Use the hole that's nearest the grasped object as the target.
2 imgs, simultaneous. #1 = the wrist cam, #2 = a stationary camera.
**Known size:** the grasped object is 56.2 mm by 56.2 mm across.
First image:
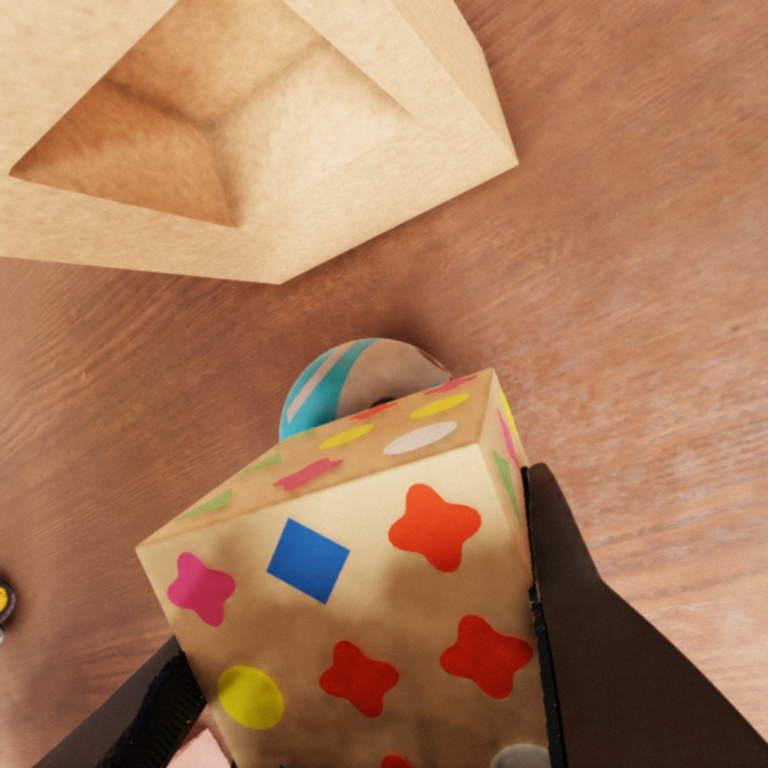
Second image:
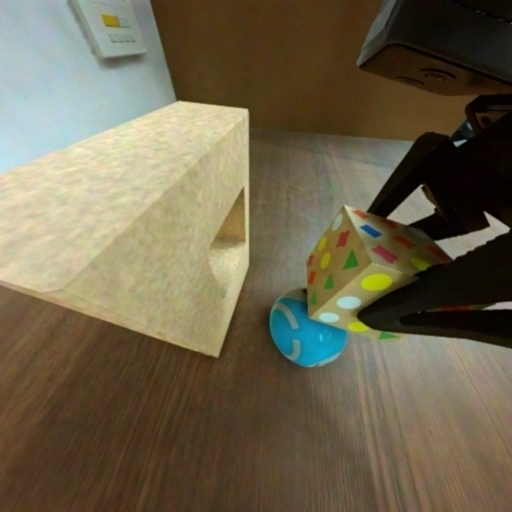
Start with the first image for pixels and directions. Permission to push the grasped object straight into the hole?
Not yet. Swing the grasped object's tail end 5 degrees to the left and 7 degrees nearer to the camera, pivoting on its leading end. Turn it 11 degrees anticlockwise, as seen from its tail end. Shift the grasped object 4 mm to the left and 3 mm further from the camera. Then slide it straight in.

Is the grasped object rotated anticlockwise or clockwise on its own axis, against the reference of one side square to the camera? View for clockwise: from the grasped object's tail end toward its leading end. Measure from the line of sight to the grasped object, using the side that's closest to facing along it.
Anticlockwise
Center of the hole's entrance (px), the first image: (235, 144)
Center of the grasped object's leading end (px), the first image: (346, 436)
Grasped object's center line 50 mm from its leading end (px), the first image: (439, 666)
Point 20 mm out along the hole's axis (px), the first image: (264, 241)
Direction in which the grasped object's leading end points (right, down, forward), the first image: [-0.36, -0.93, -0.10]
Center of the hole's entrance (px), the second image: (233, 246)
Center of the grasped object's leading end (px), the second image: (325, 260)
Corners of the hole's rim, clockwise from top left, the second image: (244, 184), (245, 242), (223, 300), (205, 253)
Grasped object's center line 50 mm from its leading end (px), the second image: (397, 283)
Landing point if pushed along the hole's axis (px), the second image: (235, 241)
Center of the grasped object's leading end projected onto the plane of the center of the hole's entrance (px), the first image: (253, 132)

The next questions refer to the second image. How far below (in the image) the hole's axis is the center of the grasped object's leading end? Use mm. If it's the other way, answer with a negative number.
-4

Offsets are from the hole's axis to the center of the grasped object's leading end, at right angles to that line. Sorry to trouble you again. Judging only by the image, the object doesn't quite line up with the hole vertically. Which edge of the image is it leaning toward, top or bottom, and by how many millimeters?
Top, 4 mm

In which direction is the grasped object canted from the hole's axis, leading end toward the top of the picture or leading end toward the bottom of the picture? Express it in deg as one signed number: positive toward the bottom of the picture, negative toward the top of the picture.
-5

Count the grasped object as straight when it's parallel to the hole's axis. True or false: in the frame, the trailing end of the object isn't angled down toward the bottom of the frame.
False
